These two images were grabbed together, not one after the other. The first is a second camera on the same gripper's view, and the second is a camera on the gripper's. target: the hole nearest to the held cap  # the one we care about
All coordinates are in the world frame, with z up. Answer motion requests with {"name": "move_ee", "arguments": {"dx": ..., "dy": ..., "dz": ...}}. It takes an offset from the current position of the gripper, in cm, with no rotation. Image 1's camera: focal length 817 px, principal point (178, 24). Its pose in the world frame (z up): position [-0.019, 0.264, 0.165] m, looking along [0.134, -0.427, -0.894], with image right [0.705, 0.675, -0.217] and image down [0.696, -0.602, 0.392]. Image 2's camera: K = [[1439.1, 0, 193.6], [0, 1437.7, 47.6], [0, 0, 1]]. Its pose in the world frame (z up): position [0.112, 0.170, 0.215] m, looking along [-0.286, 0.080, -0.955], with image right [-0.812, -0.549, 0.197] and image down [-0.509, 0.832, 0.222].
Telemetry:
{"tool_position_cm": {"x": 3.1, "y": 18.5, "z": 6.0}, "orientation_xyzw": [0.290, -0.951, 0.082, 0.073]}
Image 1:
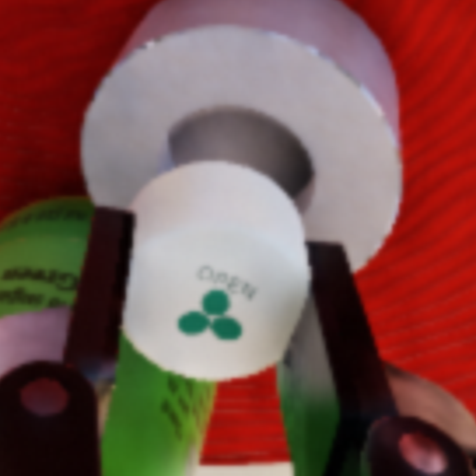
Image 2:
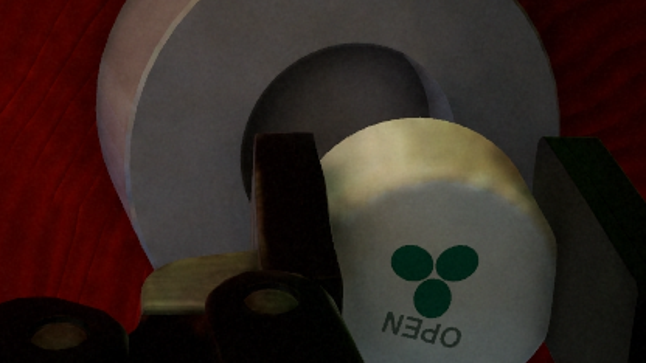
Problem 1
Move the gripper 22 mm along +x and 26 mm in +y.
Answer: {"name": "move_ee", "arguments": {"dx": 2.2, "dy": 2.6, "dz": 0.0}}
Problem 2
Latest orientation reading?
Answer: [0.290, -0.951, 0.082, 0.073]
